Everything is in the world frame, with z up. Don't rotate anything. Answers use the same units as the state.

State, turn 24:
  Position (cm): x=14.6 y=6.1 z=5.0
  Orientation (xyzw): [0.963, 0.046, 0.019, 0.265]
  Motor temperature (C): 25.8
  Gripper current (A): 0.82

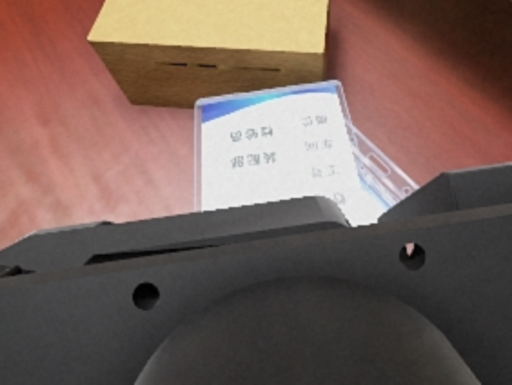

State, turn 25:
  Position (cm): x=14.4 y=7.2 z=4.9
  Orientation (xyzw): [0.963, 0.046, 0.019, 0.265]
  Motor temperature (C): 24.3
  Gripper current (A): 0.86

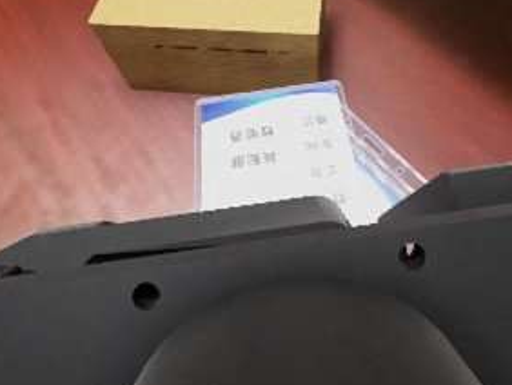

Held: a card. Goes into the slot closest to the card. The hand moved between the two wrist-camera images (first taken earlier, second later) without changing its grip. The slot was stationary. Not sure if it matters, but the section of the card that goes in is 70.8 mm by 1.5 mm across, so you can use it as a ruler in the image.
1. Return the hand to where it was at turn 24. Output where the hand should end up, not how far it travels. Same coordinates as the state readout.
x=14.6 y=6.1 z=5.0
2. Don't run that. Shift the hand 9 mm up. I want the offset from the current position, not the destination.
x=0.0 y=0.0 z=0.9
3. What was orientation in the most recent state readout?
[0.963, 0.046, 0.019, 0.265]
